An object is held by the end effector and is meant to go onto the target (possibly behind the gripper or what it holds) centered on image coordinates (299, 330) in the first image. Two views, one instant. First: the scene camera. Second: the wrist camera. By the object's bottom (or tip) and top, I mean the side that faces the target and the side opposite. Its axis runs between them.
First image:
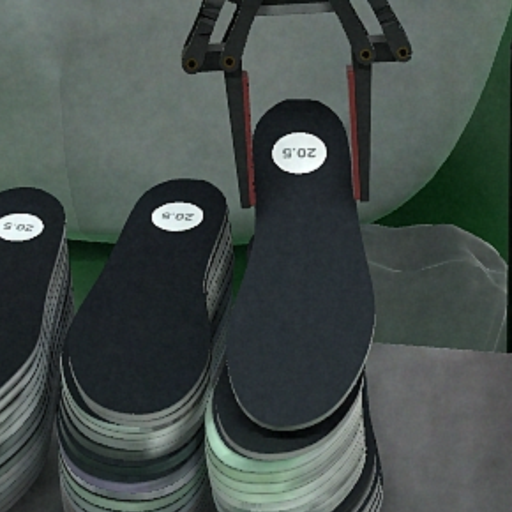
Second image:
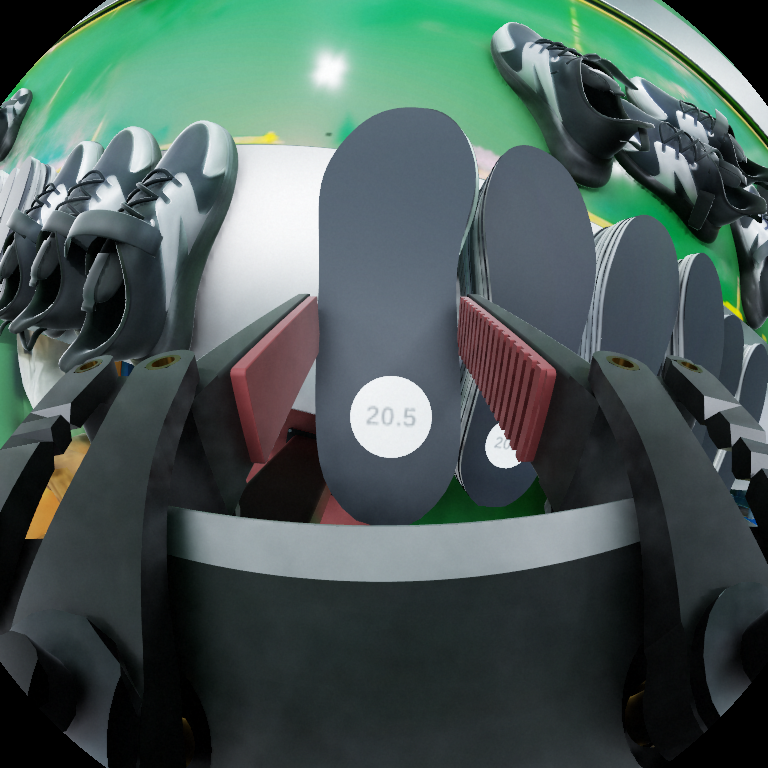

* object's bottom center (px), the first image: (309, 262)
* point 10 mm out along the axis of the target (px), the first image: (299, 314)
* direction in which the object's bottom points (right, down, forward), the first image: [-0.01, 0.62, 0.78]
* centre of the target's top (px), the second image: (398, 257)
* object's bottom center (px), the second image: (387, 246)
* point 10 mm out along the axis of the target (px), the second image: (399, 253)
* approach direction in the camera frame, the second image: [0.01, -0.13, 0.99]
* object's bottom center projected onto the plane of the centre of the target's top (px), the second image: (387, 266)
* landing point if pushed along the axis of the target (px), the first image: (310, 324)
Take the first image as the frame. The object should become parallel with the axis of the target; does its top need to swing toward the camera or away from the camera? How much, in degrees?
away, 18°
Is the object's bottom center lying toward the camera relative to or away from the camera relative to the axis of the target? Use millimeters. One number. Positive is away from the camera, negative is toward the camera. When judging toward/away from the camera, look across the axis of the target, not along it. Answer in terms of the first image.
5.3
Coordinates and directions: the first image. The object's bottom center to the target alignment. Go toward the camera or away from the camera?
toward
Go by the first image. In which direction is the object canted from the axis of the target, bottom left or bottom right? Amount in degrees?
0°
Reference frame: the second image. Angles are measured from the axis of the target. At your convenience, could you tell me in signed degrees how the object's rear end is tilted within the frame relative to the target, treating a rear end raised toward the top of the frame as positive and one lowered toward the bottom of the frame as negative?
+17°
